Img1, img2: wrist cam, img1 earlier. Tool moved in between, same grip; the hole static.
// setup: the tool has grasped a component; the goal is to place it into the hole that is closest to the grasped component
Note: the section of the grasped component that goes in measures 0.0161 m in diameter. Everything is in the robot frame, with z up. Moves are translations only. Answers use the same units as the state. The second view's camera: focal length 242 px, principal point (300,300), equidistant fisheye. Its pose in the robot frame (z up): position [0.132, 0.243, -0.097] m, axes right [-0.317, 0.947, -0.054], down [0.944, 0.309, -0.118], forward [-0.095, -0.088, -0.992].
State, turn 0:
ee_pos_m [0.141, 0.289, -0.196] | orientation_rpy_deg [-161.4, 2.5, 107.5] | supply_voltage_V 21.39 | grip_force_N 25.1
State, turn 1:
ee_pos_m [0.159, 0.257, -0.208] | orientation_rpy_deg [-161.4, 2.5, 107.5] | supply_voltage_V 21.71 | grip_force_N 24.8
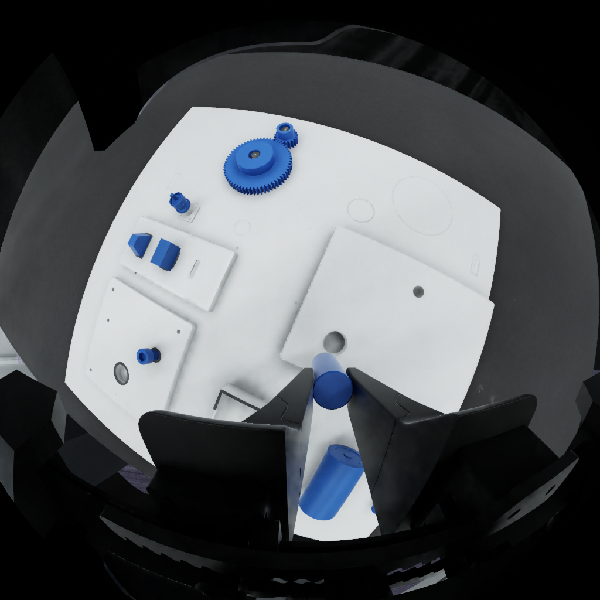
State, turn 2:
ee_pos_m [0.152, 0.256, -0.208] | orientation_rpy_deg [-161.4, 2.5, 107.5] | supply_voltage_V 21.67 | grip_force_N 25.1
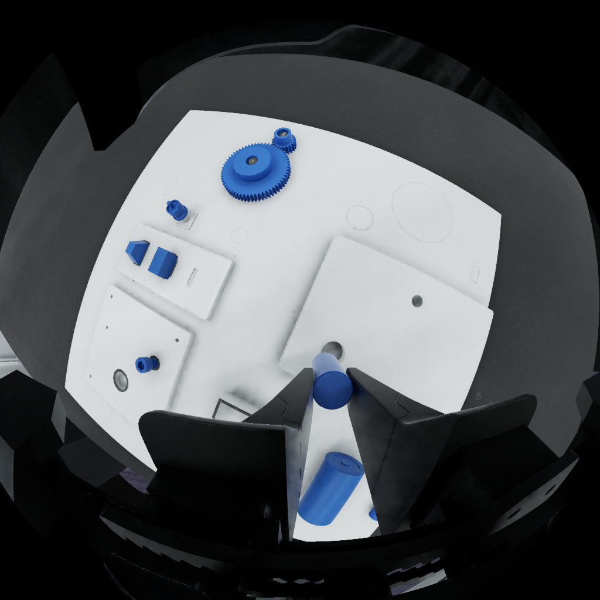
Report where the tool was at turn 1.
[0.159, 0.257, -0.208]
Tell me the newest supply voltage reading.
21.67 V
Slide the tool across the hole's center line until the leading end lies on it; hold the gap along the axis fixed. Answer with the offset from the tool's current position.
[-0.007, 0.005, 0.000]
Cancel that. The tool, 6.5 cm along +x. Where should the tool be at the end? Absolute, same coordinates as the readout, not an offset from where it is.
[0.217, 0.256, -0.208]
